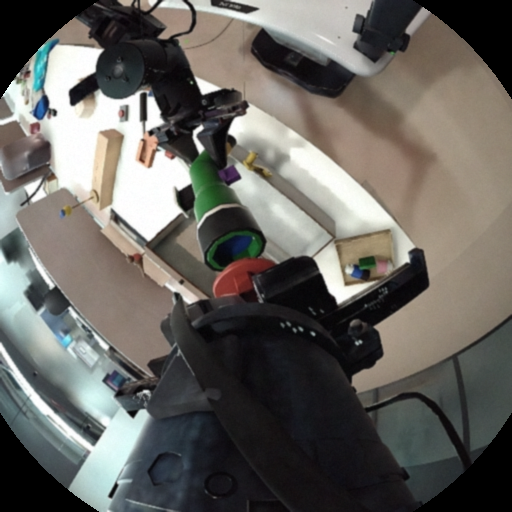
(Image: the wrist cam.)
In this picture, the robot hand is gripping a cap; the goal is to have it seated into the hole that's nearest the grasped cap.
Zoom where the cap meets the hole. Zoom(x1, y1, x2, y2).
zoom(190, 210, 310, 330)
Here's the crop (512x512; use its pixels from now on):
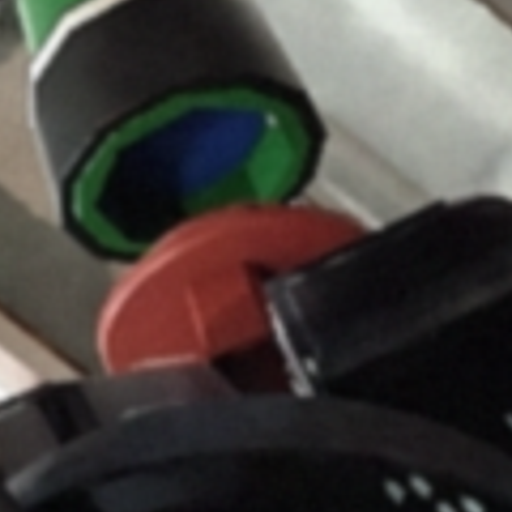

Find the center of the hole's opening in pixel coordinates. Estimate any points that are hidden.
[196, 180]

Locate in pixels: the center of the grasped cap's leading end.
[233, 272]

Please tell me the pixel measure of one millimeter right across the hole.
4.6

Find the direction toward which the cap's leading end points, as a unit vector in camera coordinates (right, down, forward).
[-0.30, -0.68, 0.67]

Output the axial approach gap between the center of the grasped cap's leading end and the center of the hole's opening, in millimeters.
25 mm

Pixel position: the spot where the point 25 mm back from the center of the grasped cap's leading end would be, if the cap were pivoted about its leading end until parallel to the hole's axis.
[278, 378]

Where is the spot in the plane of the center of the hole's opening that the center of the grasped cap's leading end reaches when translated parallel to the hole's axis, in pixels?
[193, 179]

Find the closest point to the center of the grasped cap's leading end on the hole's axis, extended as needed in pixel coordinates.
[235, 273]

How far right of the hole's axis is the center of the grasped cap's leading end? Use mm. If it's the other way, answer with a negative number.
0

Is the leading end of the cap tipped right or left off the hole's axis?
Right

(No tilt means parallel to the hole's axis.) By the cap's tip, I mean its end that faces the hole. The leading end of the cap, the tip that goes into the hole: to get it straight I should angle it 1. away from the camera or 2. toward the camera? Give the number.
2

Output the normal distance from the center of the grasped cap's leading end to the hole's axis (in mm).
1 mm
